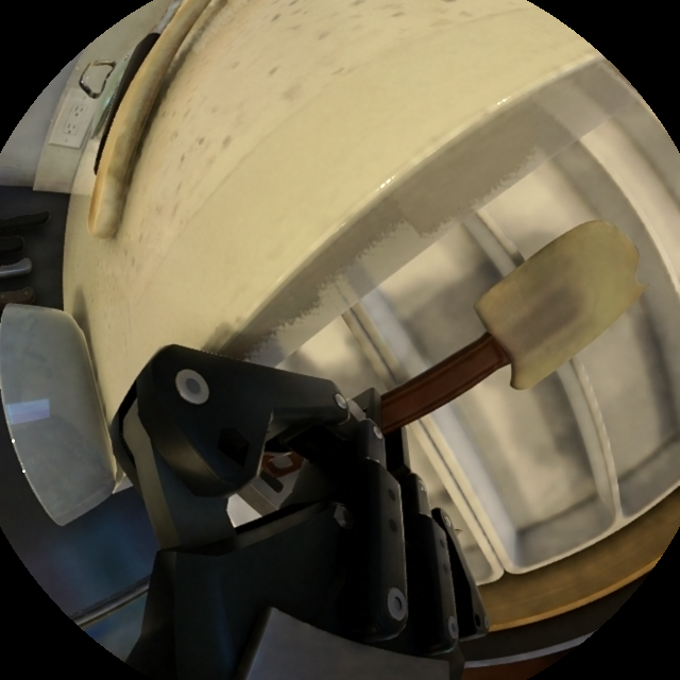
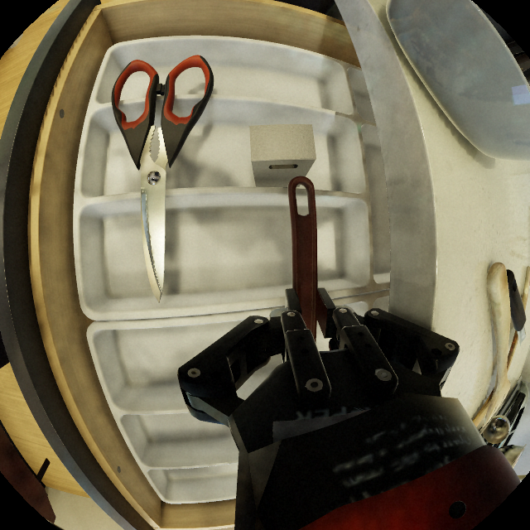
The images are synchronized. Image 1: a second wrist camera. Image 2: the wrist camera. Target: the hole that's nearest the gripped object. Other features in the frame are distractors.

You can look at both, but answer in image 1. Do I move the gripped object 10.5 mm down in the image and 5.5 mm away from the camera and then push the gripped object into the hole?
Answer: Not yet. Roll the gripped object 8° counterclockwise, as seen from its tail end. Then make that move, and guide it straight in.

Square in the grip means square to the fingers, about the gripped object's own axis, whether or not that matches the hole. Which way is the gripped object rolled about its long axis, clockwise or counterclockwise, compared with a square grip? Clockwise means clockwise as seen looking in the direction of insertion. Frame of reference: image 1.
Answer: clockwise

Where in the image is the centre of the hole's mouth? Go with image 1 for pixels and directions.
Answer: x=271, y=481

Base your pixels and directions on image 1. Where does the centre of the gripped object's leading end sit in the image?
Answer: x=266, y=467

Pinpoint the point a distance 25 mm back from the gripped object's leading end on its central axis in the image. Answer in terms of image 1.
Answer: x=287, y=459

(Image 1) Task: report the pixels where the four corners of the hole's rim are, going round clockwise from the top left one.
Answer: x=264, y=466, x=284, y=486, x=279, y=495, x=258, y=475

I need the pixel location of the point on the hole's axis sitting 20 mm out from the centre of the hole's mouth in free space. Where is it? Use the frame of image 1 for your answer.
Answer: x=288, y=475

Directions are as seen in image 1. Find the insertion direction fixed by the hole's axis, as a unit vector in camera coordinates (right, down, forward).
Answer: [-0.72, 0.54, 0.44]

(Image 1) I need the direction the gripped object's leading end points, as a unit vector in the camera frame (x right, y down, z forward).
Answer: [-0.72, 0.54, 0.43]

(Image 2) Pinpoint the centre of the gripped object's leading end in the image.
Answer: x=300, y=176

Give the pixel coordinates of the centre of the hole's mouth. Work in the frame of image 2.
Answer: x=283, y=166

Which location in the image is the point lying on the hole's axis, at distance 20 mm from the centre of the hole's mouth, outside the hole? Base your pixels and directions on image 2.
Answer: x=285, y=192

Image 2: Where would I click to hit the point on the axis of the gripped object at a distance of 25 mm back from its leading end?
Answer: x=302, y=209

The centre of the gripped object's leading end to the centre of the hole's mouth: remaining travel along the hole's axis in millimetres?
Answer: 7.9 mm

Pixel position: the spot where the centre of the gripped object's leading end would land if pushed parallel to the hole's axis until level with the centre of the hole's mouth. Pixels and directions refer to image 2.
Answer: x=299, y=166

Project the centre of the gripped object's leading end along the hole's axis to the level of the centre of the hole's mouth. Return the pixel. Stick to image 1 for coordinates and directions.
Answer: x=260, y=470
